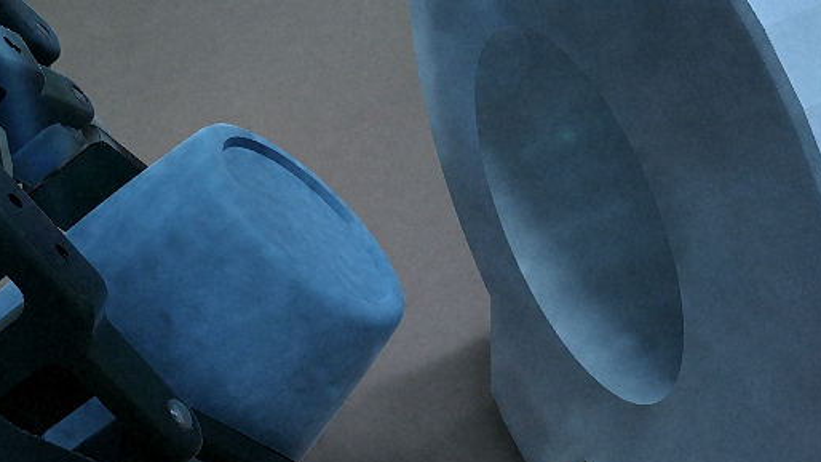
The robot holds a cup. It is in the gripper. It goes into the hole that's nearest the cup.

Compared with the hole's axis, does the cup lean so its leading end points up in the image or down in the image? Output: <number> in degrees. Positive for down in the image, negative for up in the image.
-22
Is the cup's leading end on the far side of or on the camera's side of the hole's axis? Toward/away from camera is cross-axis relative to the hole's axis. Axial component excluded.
Far side
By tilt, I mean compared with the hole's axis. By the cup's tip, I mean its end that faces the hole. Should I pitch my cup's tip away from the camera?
Yes.
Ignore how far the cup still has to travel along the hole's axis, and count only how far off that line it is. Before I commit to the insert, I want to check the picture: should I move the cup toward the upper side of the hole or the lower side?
Move it toward the lower side in the picture.
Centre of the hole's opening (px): [562, 219]
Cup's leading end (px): [311, 216]
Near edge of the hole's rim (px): [655, 199]
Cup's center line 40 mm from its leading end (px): [185, 347]
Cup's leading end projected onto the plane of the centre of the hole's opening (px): [501, 142]
